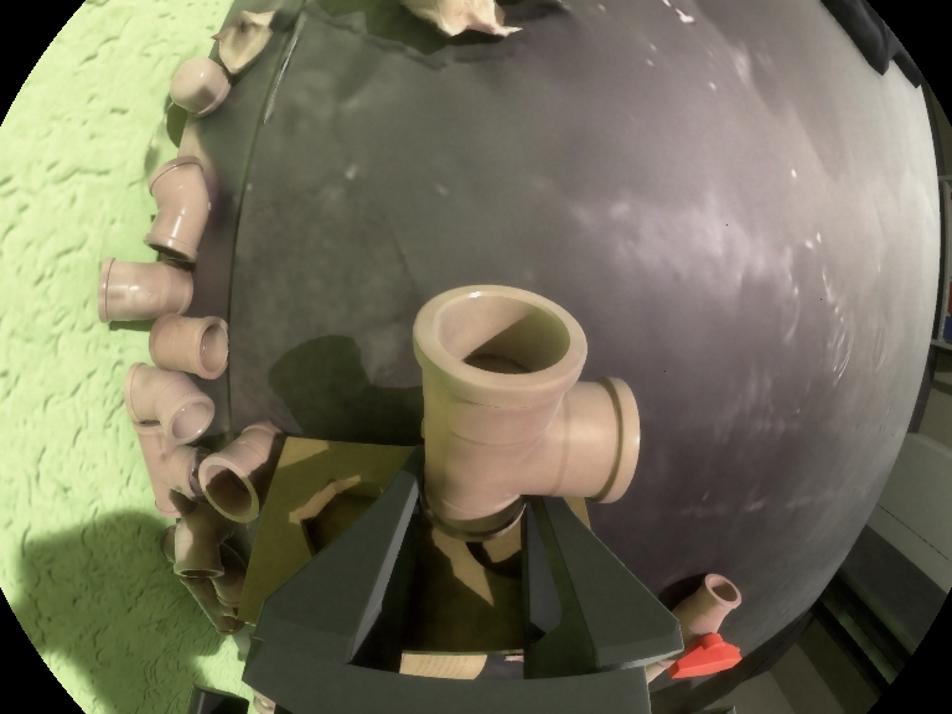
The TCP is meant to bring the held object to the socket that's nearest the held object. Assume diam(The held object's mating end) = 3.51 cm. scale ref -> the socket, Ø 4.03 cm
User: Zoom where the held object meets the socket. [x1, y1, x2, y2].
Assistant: [230, 284, 660, 714]
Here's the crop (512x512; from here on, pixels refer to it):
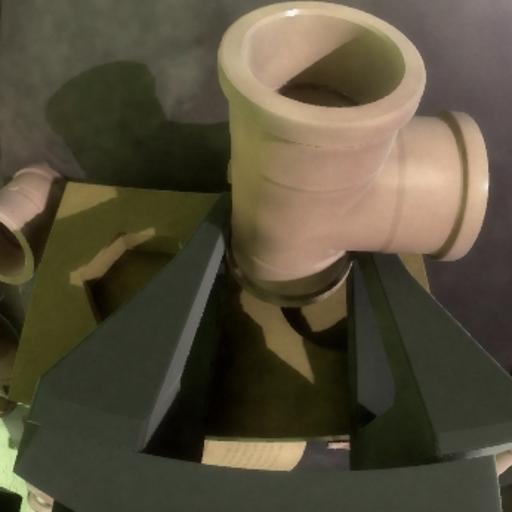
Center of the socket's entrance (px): [342, 290]
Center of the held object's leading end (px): [289, 250]
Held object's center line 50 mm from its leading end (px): [311, 127]
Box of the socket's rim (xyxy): [277, 235, 405, 350]
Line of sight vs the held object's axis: 29°
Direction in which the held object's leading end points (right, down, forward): [-0.09, 0.76, 0.64]
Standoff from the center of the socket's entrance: 16 mm
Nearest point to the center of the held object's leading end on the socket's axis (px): [353, 267]
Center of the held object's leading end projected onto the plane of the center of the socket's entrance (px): [284, 274]
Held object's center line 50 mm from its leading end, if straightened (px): [310, 128]
